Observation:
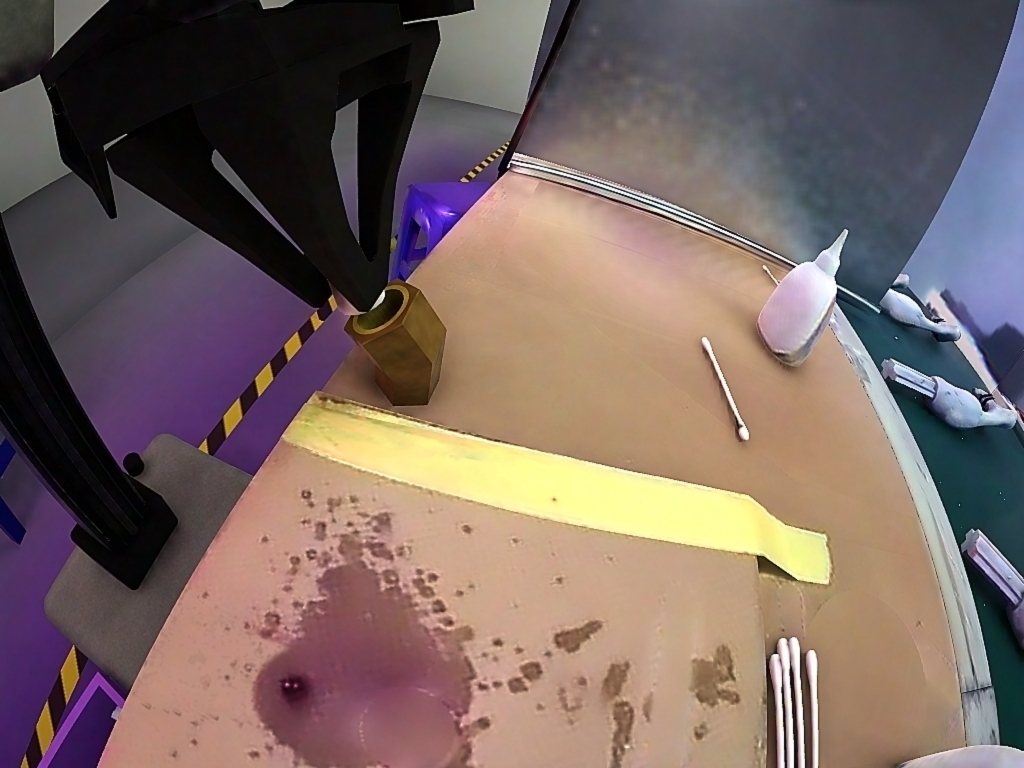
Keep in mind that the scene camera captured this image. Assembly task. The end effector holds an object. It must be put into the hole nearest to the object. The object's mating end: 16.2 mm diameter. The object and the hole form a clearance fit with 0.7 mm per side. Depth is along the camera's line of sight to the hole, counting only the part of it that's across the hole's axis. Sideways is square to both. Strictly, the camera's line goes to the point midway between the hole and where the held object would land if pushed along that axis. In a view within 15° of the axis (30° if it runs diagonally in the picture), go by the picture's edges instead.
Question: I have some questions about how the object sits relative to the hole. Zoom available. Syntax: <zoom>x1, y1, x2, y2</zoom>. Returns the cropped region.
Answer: <zoom>310, 240, 430, 360</zoom>
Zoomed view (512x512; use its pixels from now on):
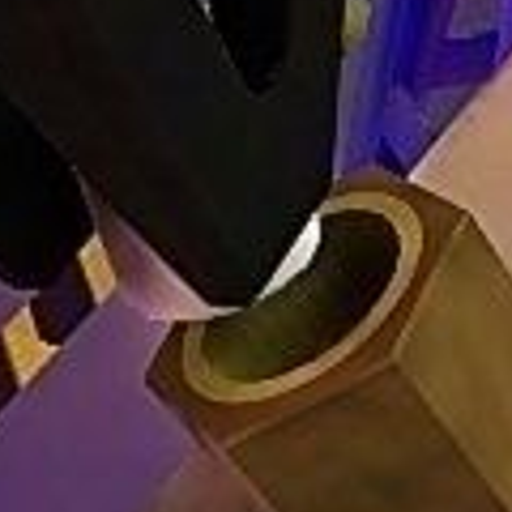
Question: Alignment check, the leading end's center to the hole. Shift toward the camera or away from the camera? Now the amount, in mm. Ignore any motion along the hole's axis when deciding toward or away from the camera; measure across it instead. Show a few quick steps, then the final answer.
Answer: Leading end at (220, 261), hole at (298, 293)
Gap along the axis ≈ 4.4 mm
Pushed straight in, it lands at (250, 299)
Its miss has a component of 25.3 px away from the camera
Scale that way ≈ 6.72 px/mm
Offset = 25.3 / 6.72 = 3.8 mm
Answer: 3.8 mm toward
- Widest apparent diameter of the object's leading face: 209 px
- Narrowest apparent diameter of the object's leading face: 103 px
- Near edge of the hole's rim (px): (338, 343)
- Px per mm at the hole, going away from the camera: 6.9
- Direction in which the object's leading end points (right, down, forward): [0.07, 0.72, 0.70]
